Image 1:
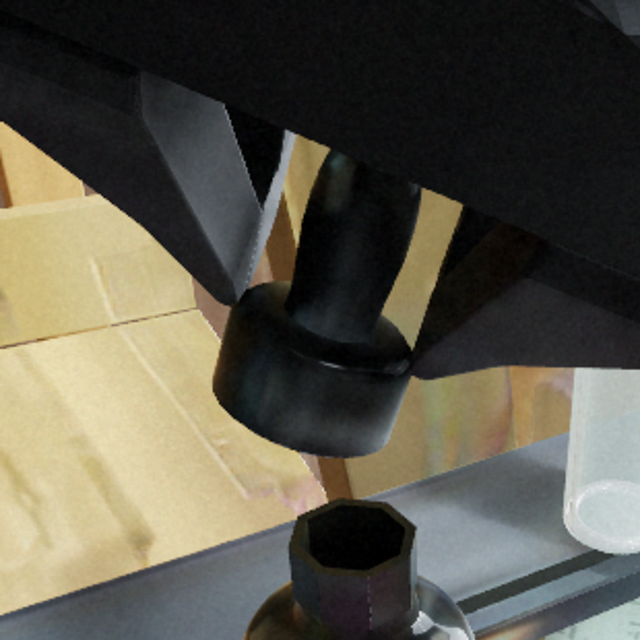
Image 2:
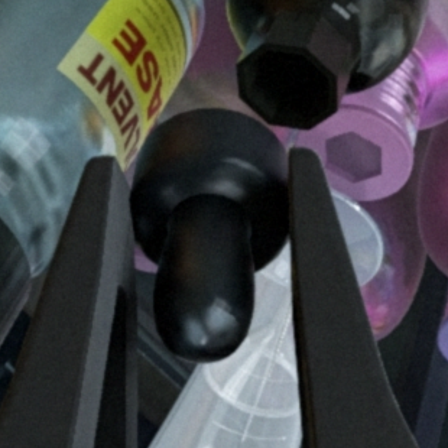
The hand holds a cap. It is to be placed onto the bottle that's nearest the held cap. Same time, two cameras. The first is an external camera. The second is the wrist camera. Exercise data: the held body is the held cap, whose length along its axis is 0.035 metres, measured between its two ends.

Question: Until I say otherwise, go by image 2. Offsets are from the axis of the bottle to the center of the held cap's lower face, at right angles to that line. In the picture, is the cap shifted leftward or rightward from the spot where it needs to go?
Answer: It's shifted leftward.

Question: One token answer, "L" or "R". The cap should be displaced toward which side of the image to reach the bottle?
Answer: R

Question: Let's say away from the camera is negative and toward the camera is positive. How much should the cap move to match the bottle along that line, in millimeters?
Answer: +2.9 mm

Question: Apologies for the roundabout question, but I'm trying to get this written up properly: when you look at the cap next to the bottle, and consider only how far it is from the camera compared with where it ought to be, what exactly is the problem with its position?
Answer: It's too far from the camera

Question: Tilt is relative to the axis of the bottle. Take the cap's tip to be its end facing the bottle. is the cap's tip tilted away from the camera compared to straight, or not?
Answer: yes

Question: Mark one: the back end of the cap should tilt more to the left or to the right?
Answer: left

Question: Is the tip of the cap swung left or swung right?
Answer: It's swung left.
